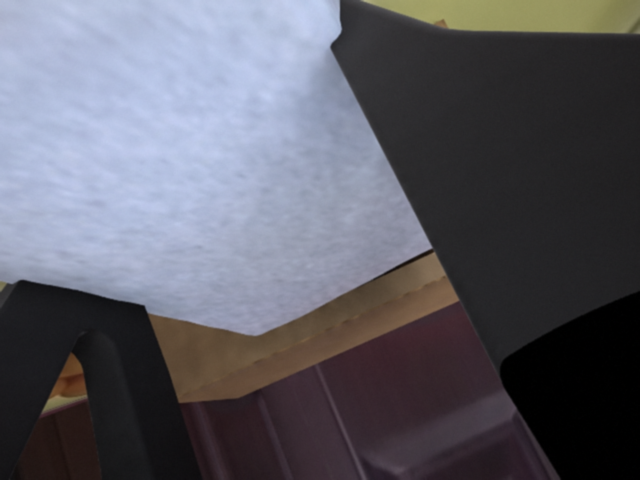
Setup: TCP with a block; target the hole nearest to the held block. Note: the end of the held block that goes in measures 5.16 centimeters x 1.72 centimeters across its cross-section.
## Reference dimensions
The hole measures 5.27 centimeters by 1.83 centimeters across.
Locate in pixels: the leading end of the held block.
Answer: (350, 250)
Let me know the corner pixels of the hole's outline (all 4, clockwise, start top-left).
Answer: (254, 252), (459, 150), (496, 223), (279, 323)
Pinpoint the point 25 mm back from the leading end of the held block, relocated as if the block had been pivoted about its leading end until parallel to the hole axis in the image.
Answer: (306, 220)
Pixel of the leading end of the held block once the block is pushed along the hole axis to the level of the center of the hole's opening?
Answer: (371, 263)
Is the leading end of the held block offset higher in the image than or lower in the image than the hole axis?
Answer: lower
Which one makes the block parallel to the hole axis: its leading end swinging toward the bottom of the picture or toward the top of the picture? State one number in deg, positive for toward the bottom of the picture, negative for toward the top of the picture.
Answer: -3
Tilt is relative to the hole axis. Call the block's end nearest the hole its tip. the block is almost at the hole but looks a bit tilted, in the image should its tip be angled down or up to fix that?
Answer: its tip should be angled up.
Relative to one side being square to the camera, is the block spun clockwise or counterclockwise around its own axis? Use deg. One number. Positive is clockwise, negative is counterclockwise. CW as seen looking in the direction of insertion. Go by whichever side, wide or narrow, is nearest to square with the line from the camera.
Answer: 35
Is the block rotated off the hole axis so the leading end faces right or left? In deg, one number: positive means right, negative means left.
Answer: 6
